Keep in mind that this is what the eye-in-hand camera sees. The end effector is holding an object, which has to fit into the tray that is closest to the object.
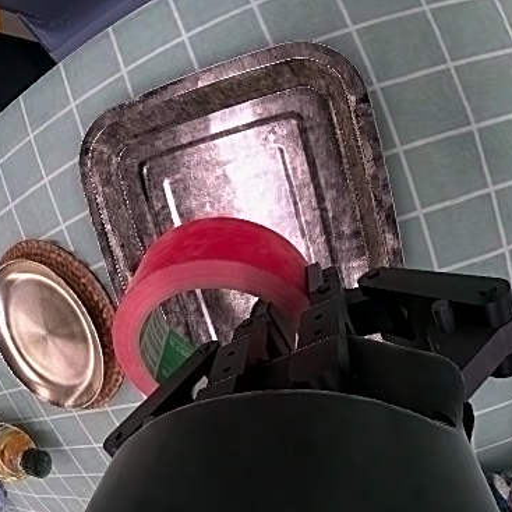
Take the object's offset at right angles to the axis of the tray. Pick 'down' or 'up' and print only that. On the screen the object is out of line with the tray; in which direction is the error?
down

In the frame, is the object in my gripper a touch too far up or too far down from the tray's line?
down

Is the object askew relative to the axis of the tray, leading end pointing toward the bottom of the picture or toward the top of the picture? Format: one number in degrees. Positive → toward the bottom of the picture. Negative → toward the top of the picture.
-14

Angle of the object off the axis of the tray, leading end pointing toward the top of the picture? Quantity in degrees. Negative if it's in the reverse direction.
14

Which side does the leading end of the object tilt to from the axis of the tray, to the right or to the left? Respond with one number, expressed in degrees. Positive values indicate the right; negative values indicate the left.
-12

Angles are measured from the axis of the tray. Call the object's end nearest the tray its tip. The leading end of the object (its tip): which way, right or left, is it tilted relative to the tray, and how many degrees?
Left, 12°
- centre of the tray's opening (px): [245, 282]
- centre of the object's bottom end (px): [225, 303]
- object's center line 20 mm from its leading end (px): [222, 326]
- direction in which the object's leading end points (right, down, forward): [-0.06, -0.52, 0.85]
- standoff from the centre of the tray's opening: 22.6 mm
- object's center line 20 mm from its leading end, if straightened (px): [213, 317]
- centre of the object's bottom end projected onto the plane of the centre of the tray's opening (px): [236, 289]
